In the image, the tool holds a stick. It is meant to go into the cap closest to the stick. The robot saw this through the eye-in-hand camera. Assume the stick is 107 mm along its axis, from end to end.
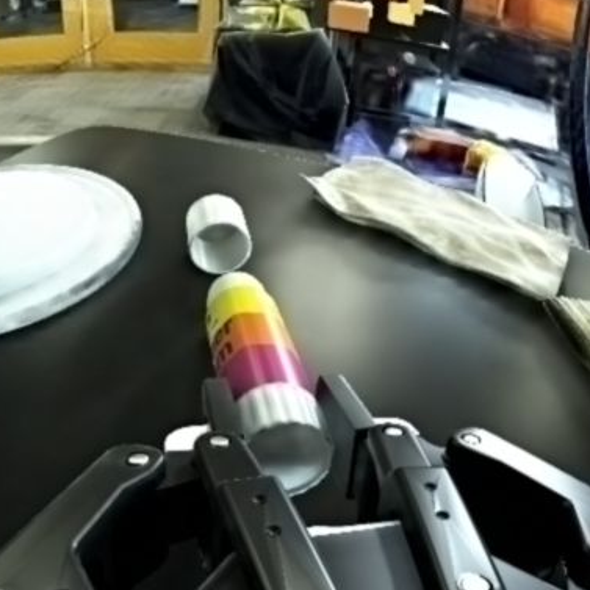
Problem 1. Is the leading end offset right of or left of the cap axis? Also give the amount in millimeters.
Right, 2.3 mm
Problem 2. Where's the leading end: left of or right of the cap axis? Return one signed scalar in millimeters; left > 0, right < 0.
-2.3
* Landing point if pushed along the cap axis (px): [226, 252]
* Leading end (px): [235, 296]
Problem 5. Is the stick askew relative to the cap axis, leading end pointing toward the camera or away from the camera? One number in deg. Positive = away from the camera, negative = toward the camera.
10
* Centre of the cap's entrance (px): [220, 248]
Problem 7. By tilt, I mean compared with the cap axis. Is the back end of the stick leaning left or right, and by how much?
Right, 3°
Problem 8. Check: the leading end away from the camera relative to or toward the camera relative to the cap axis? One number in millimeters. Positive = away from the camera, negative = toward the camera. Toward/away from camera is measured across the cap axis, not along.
3.3
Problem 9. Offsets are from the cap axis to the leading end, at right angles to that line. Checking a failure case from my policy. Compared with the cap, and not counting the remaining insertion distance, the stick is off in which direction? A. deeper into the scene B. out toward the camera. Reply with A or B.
A
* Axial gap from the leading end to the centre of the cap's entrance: 36.3 mm
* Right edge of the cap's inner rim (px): [248, 242]
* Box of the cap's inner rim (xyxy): [191, 222, 249, 271]
